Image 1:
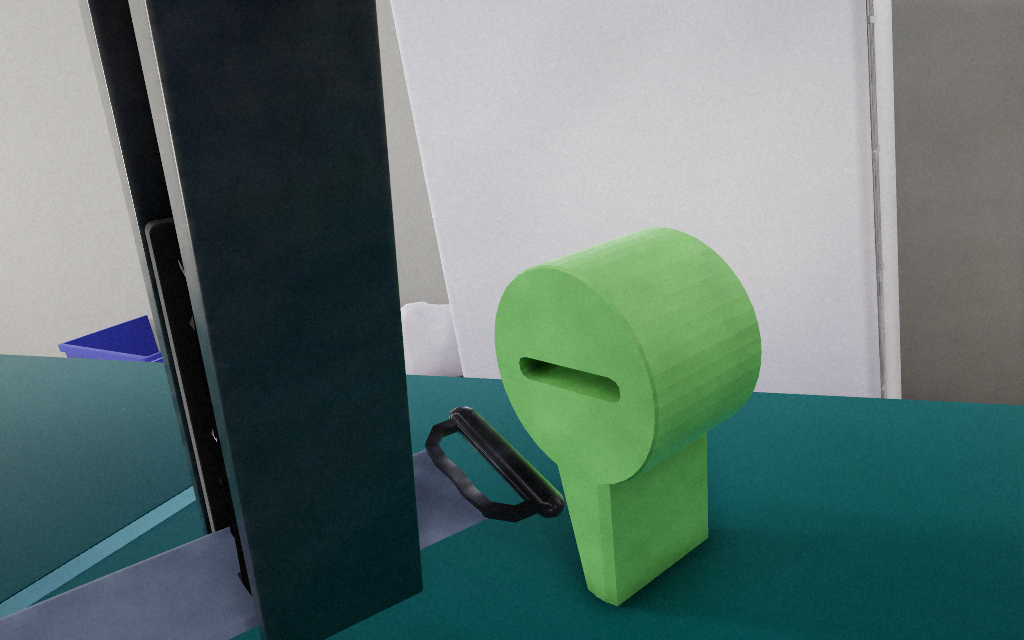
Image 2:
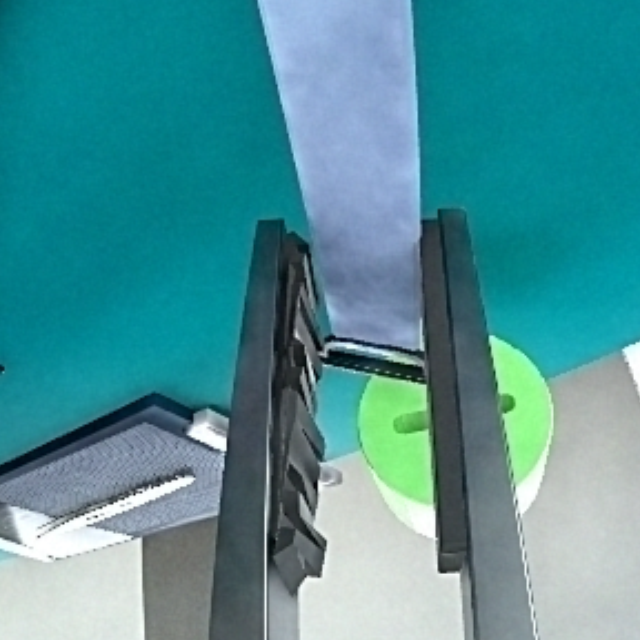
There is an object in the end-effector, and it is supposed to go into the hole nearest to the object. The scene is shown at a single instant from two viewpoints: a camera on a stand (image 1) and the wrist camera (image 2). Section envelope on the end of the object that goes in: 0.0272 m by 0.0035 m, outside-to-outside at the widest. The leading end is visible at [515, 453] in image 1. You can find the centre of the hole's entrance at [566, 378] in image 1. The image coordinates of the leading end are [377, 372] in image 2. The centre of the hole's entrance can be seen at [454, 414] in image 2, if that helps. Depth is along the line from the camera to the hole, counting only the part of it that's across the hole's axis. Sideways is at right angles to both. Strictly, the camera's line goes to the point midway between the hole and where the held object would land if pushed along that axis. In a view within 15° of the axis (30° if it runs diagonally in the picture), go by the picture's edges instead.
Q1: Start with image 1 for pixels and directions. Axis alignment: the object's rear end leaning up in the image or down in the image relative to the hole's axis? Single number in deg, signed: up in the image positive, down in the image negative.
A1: +2
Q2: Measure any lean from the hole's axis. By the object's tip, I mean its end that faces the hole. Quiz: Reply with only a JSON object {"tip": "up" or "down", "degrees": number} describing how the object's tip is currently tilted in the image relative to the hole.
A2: {"tip": "down", "degrees": 2}
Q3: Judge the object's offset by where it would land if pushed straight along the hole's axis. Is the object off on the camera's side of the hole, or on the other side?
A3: the camera's side
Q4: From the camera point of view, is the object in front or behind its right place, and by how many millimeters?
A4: In front, 12 mm
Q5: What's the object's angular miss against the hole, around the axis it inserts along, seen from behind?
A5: 23 degrees clockwise
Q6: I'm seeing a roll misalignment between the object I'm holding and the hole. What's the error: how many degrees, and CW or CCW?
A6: 23° CW
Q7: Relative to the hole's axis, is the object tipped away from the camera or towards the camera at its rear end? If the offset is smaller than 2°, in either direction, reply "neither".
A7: neither
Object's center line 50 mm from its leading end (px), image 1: [202, 605]
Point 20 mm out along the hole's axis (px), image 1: [485, 416]
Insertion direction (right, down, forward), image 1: [0.76, -0.30, 0.57]
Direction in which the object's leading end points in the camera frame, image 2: [0.08, 0.56, 0.82]
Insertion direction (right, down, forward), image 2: [0.11, 0.57, 0.81]
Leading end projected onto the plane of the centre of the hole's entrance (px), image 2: [393, 422]
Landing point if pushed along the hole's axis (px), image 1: [619, 397]
